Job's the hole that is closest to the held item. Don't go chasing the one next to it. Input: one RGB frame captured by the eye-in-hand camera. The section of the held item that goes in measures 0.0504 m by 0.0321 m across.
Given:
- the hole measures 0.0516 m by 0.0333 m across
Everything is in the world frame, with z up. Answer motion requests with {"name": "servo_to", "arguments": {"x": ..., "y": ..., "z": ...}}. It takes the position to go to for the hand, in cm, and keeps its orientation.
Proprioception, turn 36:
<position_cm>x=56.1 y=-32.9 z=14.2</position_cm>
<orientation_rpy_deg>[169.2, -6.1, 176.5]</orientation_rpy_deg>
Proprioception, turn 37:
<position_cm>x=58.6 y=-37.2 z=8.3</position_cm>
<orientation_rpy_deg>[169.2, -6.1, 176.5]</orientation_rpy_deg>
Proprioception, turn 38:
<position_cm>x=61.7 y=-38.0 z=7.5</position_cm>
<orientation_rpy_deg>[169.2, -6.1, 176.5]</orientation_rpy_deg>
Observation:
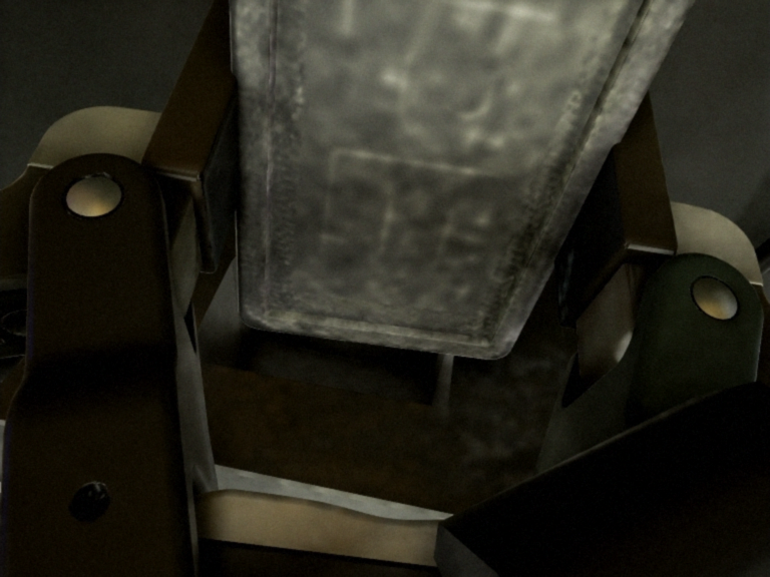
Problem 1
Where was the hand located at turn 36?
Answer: x=56.1 y=-32.9 z=14.2
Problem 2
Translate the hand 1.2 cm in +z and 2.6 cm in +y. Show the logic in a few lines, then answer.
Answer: Now at x=61.7 y=-38.0 z=7.5
Move by x=0.0 y=2.6 z=1.2
x: 61.7 + 0.0 = 61.7
y: -38.0 + 2.6 = -35.4
z: 7.5 + 1.2 = 8.7
Final answer: {"name": "servo_to", "arguments": {"x": 61.7, "y": -35.4, "z": 8.7}}
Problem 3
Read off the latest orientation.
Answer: [169.2, -6.1, 176.5]
